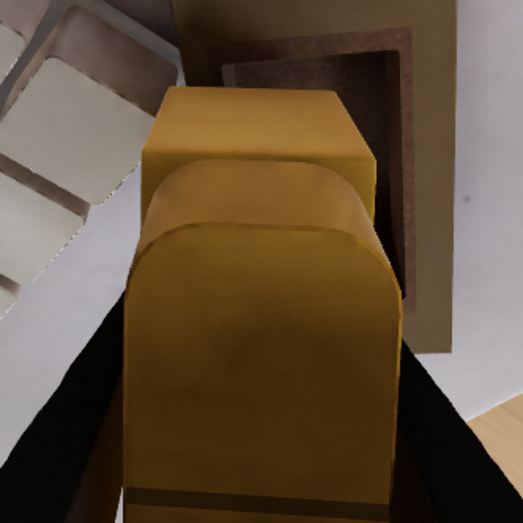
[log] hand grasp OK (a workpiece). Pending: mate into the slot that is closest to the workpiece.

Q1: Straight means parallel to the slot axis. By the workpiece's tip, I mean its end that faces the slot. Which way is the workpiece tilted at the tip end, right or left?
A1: Left
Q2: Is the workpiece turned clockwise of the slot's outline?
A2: Yes.
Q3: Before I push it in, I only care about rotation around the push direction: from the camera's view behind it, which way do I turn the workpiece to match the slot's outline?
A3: Counterclockwise
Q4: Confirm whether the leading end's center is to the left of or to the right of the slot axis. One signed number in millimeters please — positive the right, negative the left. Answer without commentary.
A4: -14.3
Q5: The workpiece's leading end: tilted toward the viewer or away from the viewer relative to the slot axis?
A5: away
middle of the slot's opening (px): (321, 192)
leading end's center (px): (247, 255)
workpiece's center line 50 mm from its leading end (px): (255, 453)
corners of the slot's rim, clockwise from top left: (220, 64), (399, 49), (406, 299), (259, 304)
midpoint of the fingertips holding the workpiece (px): (248, 319)
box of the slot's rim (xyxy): [220, 49, 406, 304]
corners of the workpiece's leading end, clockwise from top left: (167, 85), (337, 90), (323, 418), (163, 409)
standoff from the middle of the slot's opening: 16.9 mm
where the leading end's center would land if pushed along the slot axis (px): (248, 190)
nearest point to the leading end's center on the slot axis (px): (328, 258)
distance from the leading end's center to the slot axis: 14.4 mm
